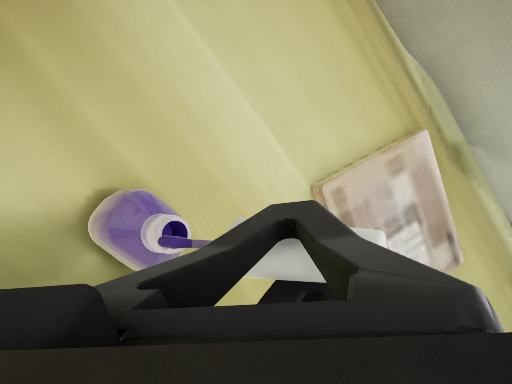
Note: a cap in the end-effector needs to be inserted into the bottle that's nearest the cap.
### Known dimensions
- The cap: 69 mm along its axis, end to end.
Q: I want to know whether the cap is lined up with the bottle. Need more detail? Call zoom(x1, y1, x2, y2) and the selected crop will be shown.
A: zoom(90, 170, 220, 300)
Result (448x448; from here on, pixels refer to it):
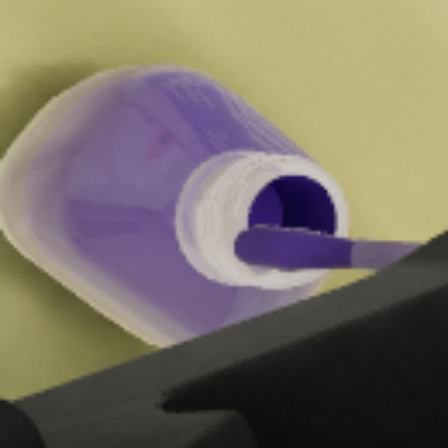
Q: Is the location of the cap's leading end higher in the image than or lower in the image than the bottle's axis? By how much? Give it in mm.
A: lower, 3 mm
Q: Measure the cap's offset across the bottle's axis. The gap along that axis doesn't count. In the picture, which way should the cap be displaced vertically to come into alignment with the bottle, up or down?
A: Up
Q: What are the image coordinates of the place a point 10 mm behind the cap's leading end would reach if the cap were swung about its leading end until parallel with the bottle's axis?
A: (288, 252)
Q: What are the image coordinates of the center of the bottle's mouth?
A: (293, 223)
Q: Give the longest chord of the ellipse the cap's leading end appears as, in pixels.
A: 44 px
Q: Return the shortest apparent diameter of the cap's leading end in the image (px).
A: 26 px
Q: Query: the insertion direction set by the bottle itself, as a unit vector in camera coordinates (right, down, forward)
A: [-0.57, 0.03, 0.82]
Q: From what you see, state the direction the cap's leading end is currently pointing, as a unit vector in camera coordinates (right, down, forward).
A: [-0.91, -0.02, 0.41]
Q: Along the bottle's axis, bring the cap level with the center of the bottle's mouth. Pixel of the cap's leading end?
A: (234, 244)
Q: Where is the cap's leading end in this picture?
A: (242, 245)
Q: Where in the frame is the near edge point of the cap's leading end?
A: (229, 243)
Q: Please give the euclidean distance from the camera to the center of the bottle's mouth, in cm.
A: 15.3 cm
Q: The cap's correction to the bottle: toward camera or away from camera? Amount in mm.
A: Away from camera, 6 mm.
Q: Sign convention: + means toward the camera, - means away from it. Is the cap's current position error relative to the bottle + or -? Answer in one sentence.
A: The error is +.
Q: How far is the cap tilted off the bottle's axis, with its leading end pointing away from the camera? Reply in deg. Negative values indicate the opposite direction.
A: -31
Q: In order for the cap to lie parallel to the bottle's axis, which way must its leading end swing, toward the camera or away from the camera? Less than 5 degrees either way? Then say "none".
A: away
